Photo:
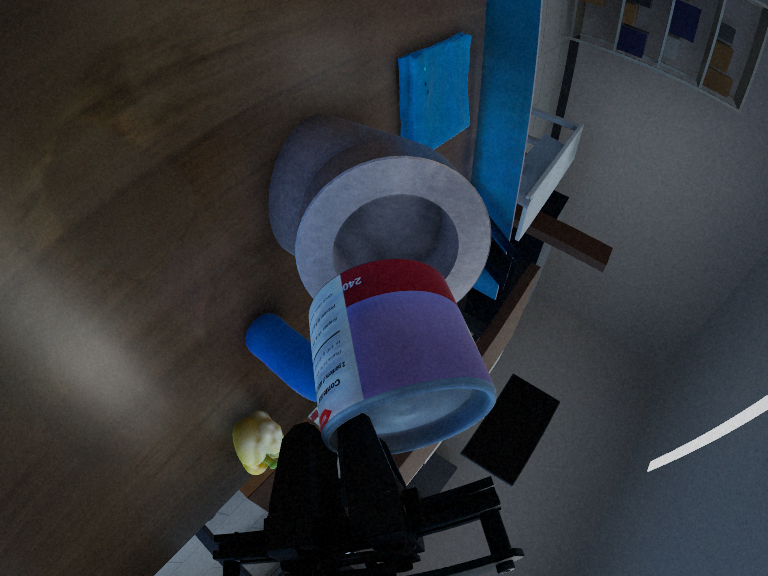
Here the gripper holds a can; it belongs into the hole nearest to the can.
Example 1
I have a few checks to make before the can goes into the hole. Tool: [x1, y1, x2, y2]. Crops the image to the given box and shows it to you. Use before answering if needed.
[140, 130, 560, 550]
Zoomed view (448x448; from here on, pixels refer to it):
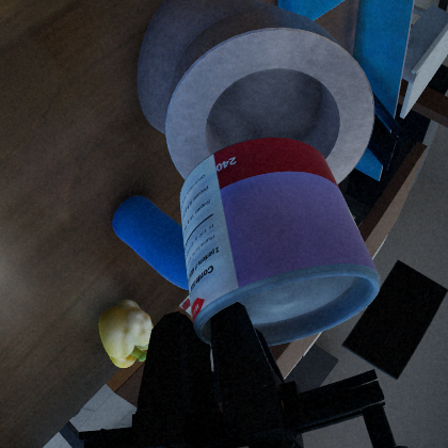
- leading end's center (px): (256, 191)
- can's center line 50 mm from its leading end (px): (286, 302)
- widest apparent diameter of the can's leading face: 152 px
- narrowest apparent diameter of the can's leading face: 92 px
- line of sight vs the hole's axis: 32 degrees
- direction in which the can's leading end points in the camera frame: [-0.22, -0.74, 0.64]
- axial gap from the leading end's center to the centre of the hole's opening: 35 mm
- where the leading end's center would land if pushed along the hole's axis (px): (246, 146)

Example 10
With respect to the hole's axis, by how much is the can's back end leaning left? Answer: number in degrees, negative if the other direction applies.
-2

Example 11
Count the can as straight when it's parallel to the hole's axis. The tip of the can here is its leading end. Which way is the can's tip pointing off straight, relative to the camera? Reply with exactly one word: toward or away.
toward

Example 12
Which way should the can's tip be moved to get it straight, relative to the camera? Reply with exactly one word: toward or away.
away

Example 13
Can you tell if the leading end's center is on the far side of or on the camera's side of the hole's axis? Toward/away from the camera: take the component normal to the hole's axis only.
far side

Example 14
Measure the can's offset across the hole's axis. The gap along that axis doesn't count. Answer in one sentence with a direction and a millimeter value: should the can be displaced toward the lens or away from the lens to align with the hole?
It should be displaced 4 mm toward the lens.
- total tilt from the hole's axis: 14 degrees
